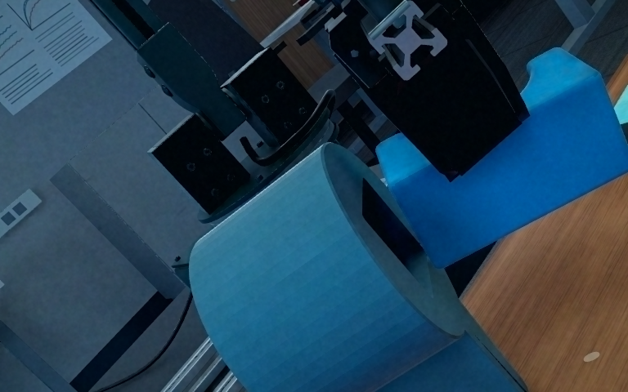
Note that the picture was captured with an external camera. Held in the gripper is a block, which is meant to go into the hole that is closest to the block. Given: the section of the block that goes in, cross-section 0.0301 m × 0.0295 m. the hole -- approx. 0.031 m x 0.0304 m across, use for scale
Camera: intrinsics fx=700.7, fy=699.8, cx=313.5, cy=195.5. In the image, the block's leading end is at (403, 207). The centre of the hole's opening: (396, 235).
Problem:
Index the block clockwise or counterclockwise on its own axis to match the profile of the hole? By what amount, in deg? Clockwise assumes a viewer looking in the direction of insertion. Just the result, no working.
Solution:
clockwise, 8°

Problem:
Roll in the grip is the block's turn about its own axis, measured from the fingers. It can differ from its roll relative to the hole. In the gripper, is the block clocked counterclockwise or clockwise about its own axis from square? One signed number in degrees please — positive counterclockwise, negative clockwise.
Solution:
7

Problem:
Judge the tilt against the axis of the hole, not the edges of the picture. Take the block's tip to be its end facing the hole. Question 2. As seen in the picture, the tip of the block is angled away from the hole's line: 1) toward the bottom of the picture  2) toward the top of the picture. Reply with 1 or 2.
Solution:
2

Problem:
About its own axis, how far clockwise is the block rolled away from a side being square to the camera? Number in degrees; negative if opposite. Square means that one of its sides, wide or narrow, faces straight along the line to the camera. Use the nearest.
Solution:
-28

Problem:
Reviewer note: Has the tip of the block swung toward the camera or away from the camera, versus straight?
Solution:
The tip has swung 7° toward the camera.

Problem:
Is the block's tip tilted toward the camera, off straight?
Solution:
Yes.
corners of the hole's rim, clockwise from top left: (362, 176), (425, 250), (434, 300), (362, 216)
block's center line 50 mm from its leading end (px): (569, 121)
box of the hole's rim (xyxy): [362, 176, 434, 300]
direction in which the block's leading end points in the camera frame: [-0.87, 0.46, 0.17]
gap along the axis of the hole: 6.1 mm
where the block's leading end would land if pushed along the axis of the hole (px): (386, 219)
